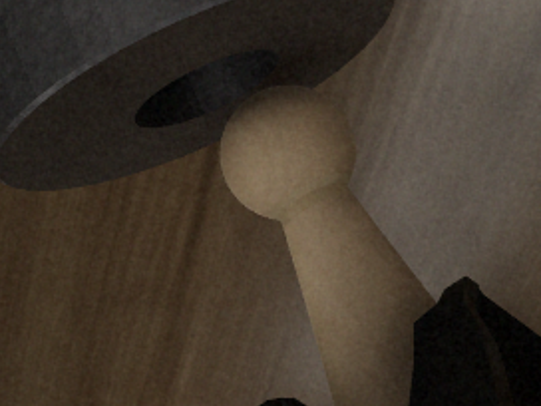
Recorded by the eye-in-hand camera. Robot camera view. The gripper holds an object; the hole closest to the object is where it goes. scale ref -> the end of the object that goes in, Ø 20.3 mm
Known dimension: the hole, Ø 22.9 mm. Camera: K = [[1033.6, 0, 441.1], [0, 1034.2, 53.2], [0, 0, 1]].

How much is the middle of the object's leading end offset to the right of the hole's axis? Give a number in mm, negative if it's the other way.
6.5
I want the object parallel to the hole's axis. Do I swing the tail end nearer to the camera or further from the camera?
Further
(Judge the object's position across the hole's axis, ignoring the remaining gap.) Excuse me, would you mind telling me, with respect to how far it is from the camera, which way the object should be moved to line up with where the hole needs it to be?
Nearer the camera
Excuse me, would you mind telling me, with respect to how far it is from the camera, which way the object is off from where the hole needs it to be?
Too far from the camera
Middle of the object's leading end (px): (260, 96)
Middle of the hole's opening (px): (208, 89)
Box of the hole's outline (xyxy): [134, 50, 278, 128]
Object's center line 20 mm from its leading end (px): (317, 208)
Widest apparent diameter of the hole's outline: 157 px
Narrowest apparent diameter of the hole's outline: 45 px
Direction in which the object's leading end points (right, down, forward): [-0.48, -0.81, 0.33]
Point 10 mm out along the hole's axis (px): (237, 148)
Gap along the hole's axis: 3.0 mm
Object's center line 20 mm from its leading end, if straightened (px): (317, 211)
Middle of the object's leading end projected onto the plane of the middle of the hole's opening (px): (252, 79)
